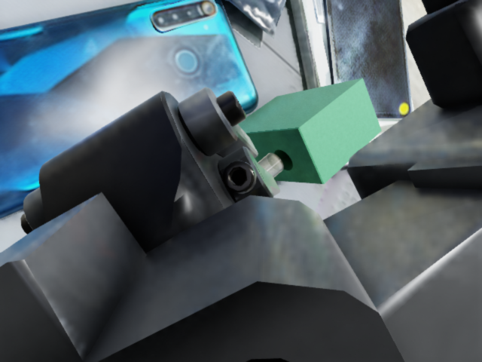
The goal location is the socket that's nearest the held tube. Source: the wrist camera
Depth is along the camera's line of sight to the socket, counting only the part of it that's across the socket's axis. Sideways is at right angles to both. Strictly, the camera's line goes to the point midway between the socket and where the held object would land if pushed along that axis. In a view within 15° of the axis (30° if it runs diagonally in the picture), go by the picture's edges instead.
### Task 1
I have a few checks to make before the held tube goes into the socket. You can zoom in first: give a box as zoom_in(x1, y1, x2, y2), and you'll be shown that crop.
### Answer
zoom_in(230, 110, 330, 210)
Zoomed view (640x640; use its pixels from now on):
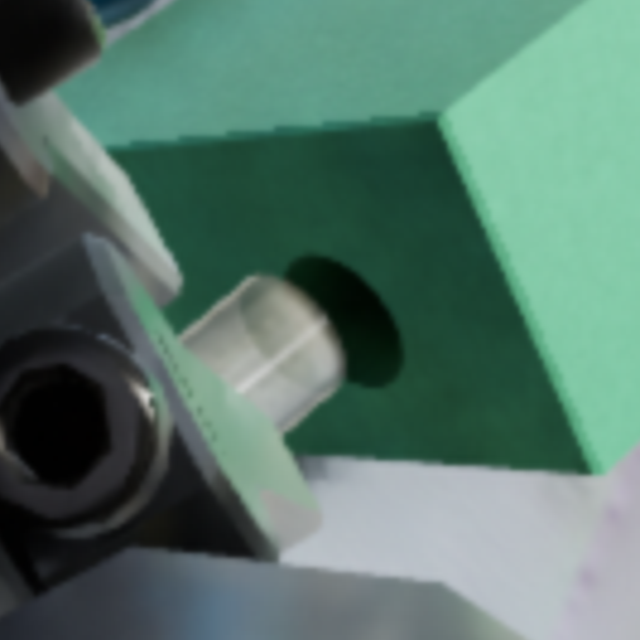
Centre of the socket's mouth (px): (342, 321)
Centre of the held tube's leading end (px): (291, 333)
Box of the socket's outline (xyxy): [284, 254, 402, 388]
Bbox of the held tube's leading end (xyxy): [239, 274, 345, 391]
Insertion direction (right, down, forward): [0.70, -0.56, 0.44]
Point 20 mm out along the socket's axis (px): (163, 468)
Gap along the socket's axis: 2.9 mm
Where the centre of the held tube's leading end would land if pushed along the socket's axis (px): (316, 313)
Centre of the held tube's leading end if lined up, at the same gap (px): (317, 342)
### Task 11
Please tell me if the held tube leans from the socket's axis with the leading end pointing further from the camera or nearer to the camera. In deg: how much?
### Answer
0 degrees
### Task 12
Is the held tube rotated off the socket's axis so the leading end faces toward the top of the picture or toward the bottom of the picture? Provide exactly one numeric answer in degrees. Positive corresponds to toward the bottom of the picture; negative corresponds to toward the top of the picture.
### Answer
-1
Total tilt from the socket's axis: 1 degree
